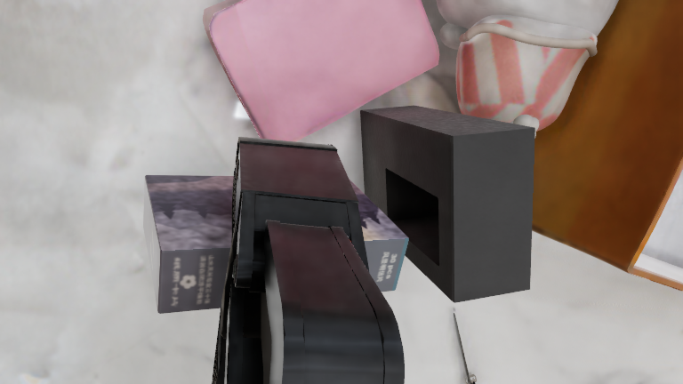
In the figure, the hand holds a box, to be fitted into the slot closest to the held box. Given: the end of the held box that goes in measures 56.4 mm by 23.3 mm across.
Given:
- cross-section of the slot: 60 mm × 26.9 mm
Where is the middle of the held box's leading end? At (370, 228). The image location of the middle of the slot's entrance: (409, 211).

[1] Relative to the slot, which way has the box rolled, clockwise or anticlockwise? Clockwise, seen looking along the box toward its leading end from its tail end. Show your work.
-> Across its leading end, its midline runs from (364, 253) to (376, 203)
Matched to the slot, that would run from (367, 255) to (373, 201)
So it's rolled about 13° clockwise
Answer: clockwise
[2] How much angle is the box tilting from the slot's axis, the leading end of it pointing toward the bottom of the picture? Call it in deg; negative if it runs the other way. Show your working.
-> Leading end at (370, 228)
50 mm back along its center line: (252, 233)
If it were straight, that would be at (248, 245)
The difference has a component of 11.8 px toward the top of the picture
At about 2.61 px/mm, that's 11.8 / 2.61 = 4.5 mm
Its tail end leans asin(4.5 / 50) = 5° that way, so its leading end points toward the bottom of the picture
Answer: 5
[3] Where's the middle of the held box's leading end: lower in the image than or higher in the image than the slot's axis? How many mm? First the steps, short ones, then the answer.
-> Leading end at (370, 228), slot at (409, 211)
Gap along the axis ≈ 17.9 mm
Pushed straight in, it lands at (410, 223)
Its miss has a component of 11.7 px toward the bottom of the picture
Scale that way ≈ 2.37 px/mm
Offset = 11.7 / 2.37 = 4.9 mm
Answer: lower, 4.9 mm
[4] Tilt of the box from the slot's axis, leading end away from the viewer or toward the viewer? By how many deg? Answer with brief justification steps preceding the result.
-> If it were straight, the box would be seen about 75° from end-on
It's seen about 61° from end-on
Its tail end leans 75 - 61 = 14° toward the viewer, so its leading end points away from the viewer
Answer: away, 14 degrees
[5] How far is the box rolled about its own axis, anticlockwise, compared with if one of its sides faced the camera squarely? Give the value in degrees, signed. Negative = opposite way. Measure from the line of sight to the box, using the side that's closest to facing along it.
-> -30
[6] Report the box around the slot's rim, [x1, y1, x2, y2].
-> [385, 167, 439, 267]
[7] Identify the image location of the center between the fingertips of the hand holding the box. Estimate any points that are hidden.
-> (263, 228)
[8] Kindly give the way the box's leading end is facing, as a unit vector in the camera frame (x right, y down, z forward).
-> [0.90, 0.00, 0.43]
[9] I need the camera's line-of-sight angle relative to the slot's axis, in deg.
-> 70 degrees
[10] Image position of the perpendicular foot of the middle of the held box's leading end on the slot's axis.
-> (368, 217)
